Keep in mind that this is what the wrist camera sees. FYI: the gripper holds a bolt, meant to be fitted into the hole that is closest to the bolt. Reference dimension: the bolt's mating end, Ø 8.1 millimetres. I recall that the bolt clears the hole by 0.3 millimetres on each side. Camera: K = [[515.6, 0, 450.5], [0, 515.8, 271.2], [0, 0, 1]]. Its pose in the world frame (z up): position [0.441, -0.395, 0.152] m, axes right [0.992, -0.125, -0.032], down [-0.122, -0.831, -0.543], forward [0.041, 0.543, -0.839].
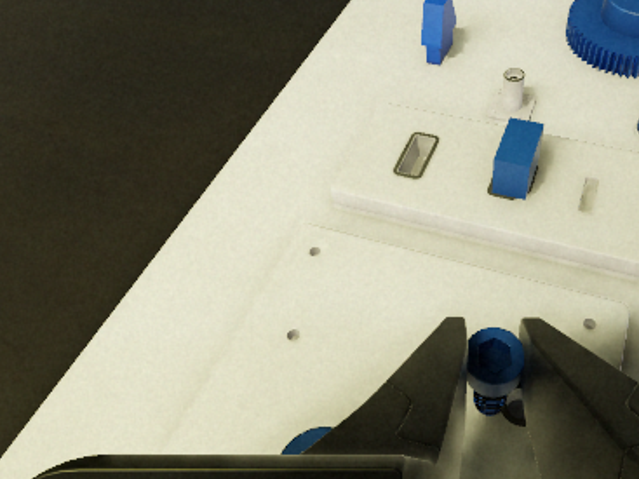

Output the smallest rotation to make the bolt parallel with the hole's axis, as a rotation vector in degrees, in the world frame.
[-1, 0, 0]
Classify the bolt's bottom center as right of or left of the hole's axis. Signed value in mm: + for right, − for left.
-9
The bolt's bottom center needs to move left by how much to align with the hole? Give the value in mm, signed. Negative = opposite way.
-9
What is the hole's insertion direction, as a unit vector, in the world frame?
[0.00, 0.00, -1.00]
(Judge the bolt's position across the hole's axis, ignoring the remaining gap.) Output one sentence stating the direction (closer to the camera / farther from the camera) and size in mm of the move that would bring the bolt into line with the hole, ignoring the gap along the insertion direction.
Move it 5 mm farther from the camera.
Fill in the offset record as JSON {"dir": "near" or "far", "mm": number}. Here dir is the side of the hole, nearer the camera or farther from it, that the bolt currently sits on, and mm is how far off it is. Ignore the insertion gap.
{"dir": "near", "mm": 5}
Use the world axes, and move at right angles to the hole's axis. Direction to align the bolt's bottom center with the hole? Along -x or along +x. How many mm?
10 mm +x
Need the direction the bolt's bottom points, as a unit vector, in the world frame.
[0.00, 0.01, -1.00]
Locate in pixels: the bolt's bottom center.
(489, 399)
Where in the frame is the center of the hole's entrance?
(522, 403)
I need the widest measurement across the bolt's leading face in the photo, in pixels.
33
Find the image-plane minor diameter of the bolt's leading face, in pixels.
31
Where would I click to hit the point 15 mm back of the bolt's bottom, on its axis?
(491, 378)
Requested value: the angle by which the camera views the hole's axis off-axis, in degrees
19.4
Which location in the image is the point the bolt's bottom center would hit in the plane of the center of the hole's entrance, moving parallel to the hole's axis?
(488, 414)
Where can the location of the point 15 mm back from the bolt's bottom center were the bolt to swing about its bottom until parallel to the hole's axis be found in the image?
(491, 377)
